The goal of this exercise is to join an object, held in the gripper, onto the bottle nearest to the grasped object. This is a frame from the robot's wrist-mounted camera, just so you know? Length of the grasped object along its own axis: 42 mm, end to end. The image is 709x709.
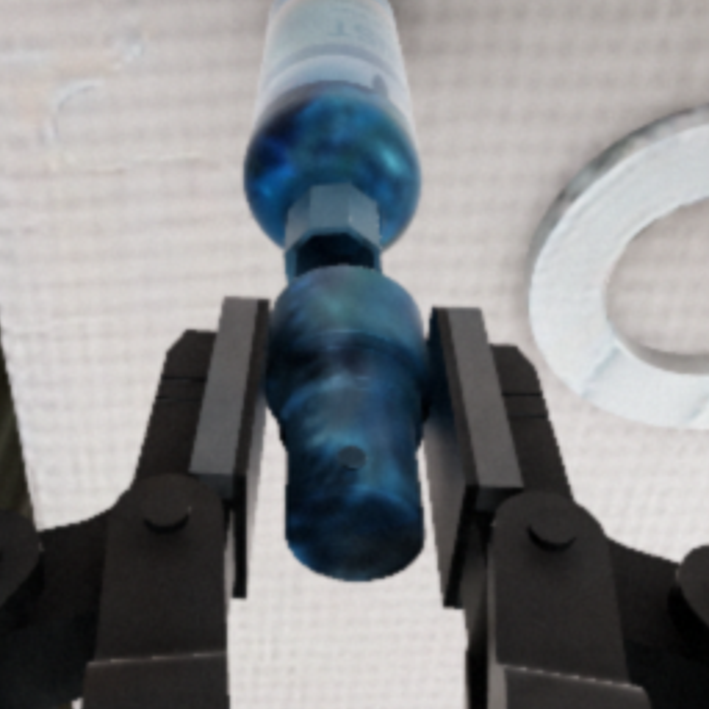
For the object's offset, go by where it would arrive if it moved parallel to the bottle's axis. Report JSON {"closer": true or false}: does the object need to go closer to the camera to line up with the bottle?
{"closer": false}
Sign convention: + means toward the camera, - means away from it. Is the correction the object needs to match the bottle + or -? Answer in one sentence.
The correction is -.
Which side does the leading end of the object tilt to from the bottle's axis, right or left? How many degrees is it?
right, 1°
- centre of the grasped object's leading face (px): [346, 325]
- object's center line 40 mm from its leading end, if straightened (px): [350, 521]
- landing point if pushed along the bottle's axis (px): [345, 245]
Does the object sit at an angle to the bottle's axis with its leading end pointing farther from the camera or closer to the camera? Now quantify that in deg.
closer, 1°
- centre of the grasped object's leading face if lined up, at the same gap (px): [333, 351]
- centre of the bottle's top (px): [333, 269]
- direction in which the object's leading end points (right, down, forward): [0.03, -0.54, 0.84]
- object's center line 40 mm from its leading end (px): [346, 526]
